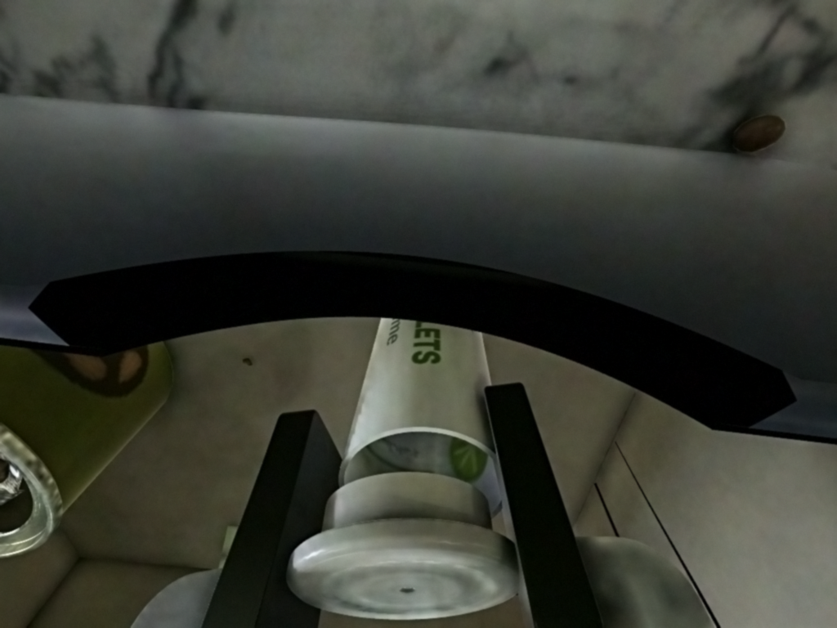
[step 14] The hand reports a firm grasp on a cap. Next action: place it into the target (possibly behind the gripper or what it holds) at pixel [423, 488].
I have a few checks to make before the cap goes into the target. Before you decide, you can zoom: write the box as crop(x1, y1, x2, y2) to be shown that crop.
crop(240, 328, 540, 628)
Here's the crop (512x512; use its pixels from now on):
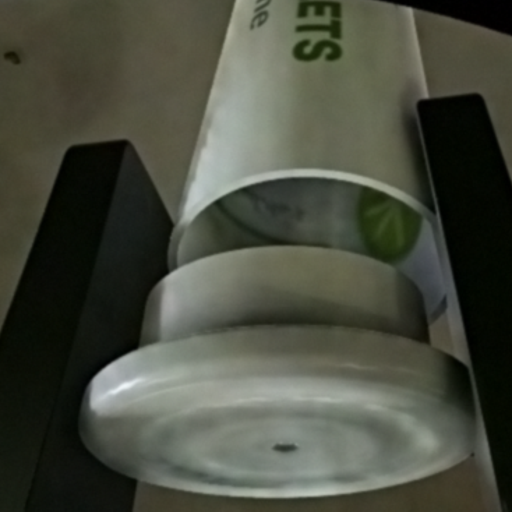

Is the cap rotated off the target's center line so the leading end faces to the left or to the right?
left

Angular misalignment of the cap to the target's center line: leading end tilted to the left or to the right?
left

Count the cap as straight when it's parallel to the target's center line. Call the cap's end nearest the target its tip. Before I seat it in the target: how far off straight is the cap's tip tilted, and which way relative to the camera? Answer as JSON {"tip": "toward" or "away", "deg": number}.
{"tip": "toward", "deg": 10}

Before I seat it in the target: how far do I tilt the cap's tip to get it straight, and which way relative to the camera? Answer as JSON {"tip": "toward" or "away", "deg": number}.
{"tip": "away", "deg": 10}

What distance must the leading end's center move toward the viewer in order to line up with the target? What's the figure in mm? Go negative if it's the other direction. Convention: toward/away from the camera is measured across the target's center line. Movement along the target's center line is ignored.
1.9

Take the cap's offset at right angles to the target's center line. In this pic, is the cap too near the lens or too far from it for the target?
Too far
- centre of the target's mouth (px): (312, 273)
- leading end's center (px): (285, 315)
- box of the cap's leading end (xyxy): [146, 245, 424, 368]
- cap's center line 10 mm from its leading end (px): (285, 435)
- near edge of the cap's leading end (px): (289, 245)
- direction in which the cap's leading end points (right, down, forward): [-0.02, -0.64, 0.77]
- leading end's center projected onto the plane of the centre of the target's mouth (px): (288, 283)
